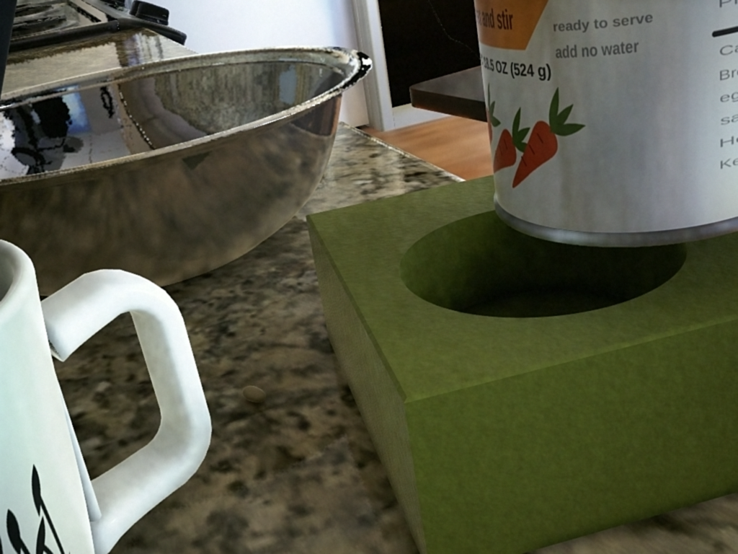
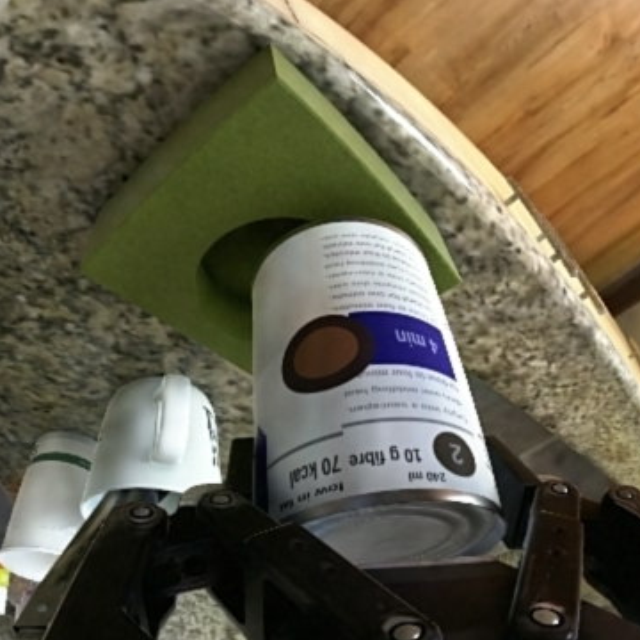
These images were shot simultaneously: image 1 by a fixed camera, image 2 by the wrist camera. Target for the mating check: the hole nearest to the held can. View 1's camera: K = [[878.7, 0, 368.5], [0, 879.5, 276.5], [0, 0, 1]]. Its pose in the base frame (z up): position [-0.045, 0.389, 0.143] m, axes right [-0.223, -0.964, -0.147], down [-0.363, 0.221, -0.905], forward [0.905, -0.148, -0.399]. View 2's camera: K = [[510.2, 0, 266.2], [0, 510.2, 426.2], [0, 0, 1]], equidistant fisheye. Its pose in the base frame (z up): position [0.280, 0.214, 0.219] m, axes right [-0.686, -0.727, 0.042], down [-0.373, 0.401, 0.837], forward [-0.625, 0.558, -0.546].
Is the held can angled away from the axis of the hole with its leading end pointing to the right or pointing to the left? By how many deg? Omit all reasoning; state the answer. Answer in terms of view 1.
1 degree right

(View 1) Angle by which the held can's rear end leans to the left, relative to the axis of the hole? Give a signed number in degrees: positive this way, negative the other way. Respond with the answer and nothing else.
1

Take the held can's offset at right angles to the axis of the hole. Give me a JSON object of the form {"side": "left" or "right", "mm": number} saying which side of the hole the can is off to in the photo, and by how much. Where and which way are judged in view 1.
{"side": "right", "mm": 27}
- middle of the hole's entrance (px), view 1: [538, 252]
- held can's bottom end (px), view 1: [639, 191]
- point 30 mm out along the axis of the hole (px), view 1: [530, 145]
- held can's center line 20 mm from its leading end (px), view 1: [636, 115]
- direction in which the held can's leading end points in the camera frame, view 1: [0.16, 0.91, 0.39]
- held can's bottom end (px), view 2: [341, 290]
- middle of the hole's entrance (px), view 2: [279, 288]
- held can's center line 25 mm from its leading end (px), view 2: [349, 333]
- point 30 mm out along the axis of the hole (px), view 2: [284, 336]
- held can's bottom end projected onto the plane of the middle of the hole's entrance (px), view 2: [336, 268]
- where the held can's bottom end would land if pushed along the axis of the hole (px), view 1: [640, 242]
